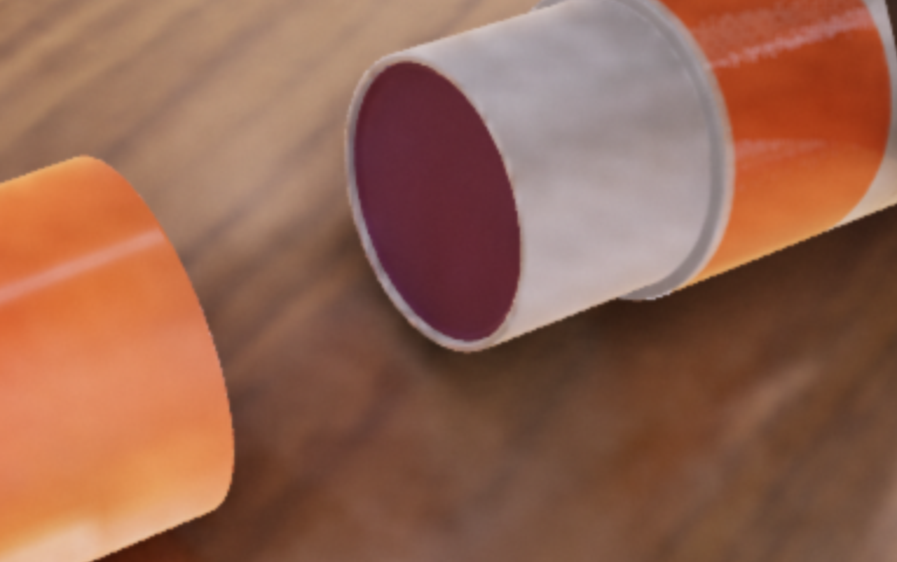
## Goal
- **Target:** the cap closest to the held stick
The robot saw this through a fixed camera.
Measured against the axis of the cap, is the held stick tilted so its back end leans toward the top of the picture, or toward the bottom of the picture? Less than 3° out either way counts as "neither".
neither
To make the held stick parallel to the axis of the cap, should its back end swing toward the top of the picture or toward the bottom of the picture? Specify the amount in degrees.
1° up
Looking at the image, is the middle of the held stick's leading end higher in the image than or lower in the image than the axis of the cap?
higher
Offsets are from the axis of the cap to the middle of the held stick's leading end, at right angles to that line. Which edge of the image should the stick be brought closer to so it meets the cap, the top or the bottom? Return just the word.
bottom
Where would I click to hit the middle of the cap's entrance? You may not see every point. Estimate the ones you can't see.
[139, 338]
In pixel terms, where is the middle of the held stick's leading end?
[426, 207]
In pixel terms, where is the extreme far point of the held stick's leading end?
[357, 234]
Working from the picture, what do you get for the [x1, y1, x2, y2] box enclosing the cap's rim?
[63, 168, 227, 499]
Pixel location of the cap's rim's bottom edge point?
[200, 500]
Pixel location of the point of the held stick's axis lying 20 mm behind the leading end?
[624, 139]
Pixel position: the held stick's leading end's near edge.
[512, 173]
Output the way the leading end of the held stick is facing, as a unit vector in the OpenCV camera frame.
[-0.89, 0.34, -0.31]
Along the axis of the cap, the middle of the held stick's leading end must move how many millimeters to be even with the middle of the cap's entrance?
27 mm
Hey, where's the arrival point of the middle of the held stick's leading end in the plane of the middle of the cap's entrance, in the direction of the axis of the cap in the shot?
[128, 319]
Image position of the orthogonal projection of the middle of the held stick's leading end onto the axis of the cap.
[437, 223]
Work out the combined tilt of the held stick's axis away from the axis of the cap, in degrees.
1
